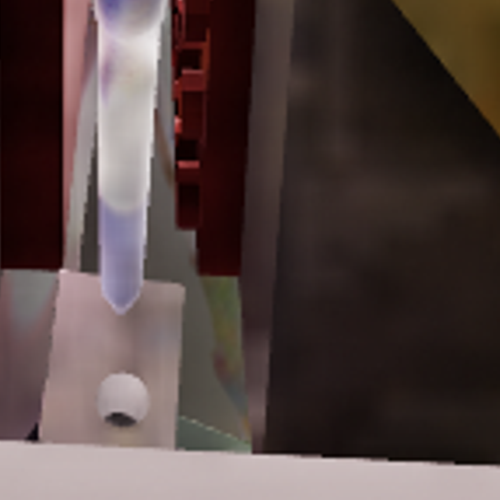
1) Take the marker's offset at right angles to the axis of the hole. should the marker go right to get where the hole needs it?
yes
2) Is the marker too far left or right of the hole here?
left
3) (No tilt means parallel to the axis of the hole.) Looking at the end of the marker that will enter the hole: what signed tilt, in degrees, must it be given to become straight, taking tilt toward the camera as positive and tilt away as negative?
6°
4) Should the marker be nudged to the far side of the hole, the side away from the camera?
No
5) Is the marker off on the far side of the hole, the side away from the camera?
Yes
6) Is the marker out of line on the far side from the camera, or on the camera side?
On the far side from the camera, 2.9 mm.
